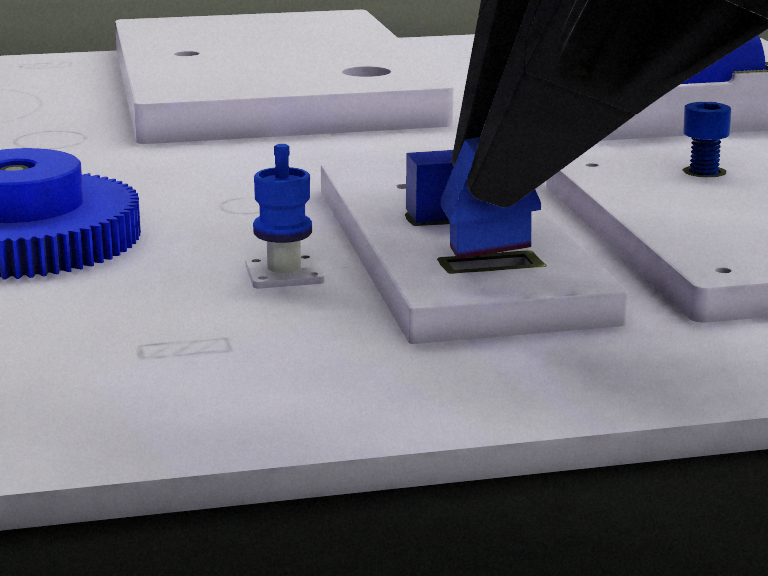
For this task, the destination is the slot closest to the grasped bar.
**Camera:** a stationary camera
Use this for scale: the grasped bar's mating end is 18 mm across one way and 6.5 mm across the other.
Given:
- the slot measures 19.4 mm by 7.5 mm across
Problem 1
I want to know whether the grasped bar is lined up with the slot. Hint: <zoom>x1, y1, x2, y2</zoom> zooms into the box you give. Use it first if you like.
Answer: <zoom>370, 180, 550, 360</zoom>
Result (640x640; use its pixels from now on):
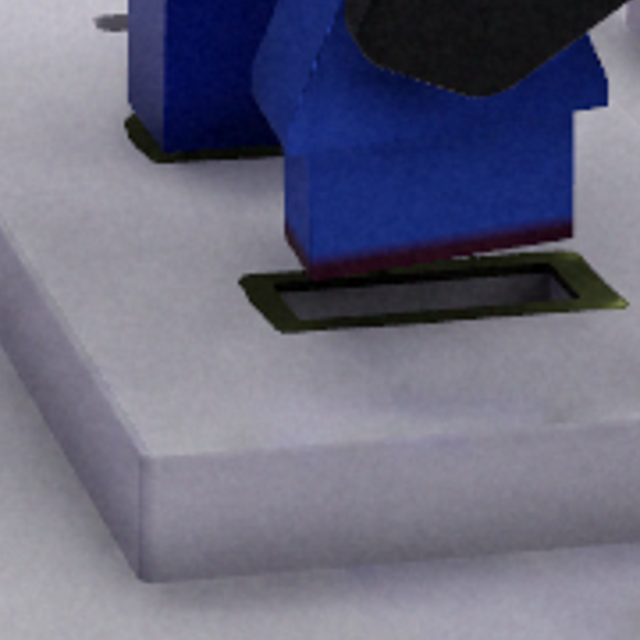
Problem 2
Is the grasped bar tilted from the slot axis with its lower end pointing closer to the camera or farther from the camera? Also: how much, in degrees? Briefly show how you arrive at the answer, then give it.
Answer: If it were straight, the grasped bar would be seen about 71° from end-on
It's seen about 61° from end-on
Its tail end leans 71 - 61 = 10° closer to the camera, so its lower end points farther from the camera
Answer: Farther, 10 deg
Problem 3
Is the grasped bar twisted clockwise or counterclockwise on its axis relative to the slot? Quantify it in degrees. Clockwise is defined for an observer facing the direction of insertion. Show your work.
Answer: Across its lower end, its midline runs from x=296, y=259 to x=558, y=216
Matched to the slot, that would run from x=295, y=256 to x=560, y=219
So it's rolled about 3° counterclockwise
Answer: Counterclockwise, 3 deg
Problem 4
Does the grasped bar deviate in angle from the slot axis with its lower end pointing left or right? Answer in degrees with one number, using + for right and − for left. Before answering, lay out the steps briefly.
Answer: Lower end at x=428, y=237
10 mm back along its center line: x=427, y=101
If it were straight, that would be at x=431, y=91
The difference has a component of 3.7 px left
At about 15.51 px/mm, that's 3.7 / 15.51 = 0.2 mm
Its tail end leans asin(0.2 / 10) = 1° that way, so its lower end points right
Answer: 1
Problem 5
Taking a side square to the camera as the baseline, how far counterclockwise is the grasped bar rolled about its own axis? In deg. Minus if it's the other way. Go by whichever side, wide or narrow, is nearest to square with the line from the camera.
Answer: 18
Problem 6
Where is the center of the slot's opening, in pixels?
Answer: x=425, y=290
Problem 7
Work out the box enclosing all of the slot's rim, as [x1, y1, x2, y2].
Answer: [269, 262, 583, 320]
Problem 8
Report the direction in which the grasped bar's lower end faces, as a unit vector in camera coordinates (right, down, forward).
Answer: [0.04, 0.86, 0.50]
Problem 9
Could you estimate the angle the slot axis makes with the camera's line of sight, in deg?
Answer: 70 deg
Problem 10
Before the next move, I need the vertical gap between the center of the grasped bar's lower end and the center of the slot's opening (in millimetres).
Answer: 4.3 mm
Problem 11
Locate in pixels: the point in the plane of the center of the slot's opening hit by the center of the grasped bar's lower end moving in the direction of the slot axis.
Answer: x=426, y=300
